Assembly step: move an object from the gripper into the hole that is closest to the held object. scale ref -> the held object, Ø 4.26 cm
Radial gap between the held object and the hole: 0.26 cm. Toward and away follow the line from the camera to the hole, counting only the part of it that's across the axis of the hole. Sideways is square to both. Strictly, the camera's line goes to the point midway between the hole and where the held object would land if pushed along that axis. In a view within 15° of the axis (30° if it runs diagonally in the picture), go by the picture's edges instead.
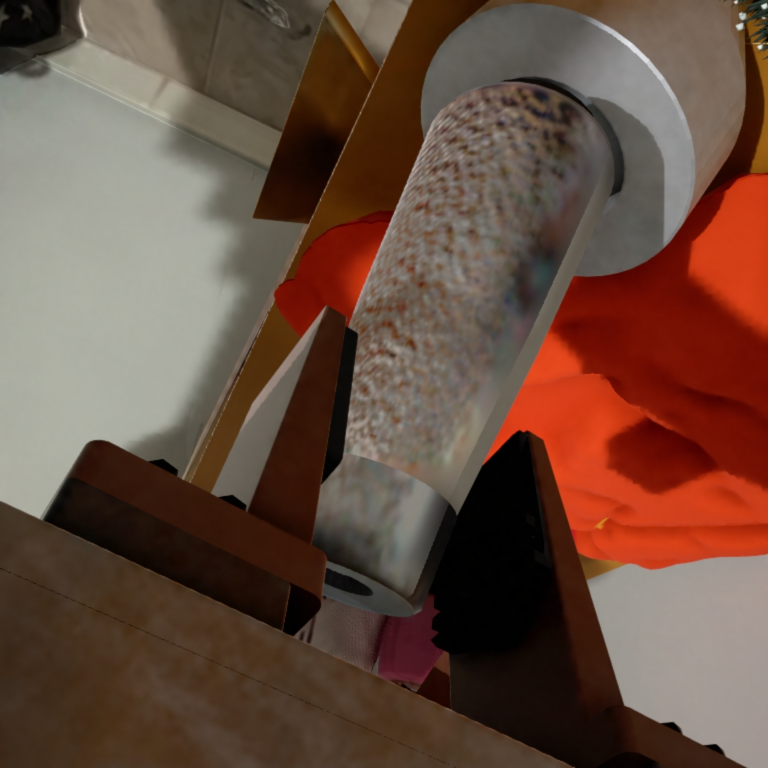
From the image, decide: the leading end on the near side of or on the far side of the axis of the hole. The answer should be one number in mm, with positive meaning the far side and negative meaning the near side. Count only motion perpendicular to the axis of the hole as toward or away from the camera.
-30.9
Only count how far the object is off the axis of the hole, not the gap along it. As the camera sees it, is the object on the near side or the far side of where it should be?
the near side
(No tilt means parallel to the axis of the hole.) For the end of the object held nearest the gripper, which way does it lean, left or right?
right
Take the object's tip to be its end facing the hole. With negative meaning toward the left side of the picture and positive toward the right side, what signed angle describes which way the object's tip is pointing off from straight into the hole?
-14°
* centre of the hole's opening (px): [544, 157]
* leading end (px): [530, 135]
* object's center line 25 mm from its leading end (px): [497, 213]
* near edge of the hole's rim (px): [594, 103]
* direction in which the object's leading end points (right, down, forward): [0.37, -0.82, 0.44]
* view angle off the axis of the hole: 42°
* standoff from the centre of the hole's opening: 32.1 mm
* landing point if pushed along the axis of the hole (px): [592, 68]
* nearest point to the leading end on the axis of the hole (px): [486, 221]
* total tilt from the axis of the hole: 14°
